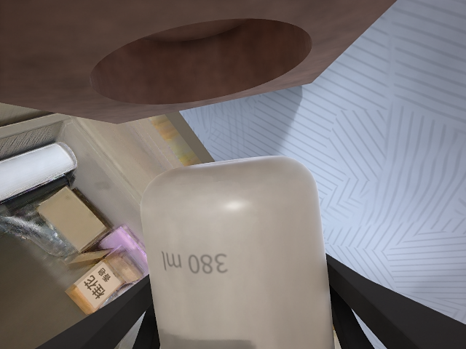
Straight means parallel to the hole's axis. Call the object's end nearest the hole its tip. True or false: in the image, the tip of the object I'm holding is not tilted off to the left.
True
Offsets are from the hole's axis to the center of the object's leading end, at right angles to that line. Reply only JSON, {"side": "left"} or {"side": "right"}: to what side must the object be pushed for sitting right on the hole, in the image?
{"side": "left"}
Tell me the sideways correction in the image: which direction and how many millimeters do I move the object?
Left, 0.9 mm
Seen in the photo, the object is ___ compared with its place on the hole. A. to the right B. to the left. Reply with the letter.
A
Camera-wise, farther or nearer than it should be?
Farther
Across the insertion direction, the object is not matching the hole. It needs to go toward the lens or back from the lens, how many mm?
Toward the lens, 7.8 mm.
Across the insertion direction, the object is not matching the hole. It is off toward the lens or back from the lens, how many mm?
Back from the lens, 7.8 mm.
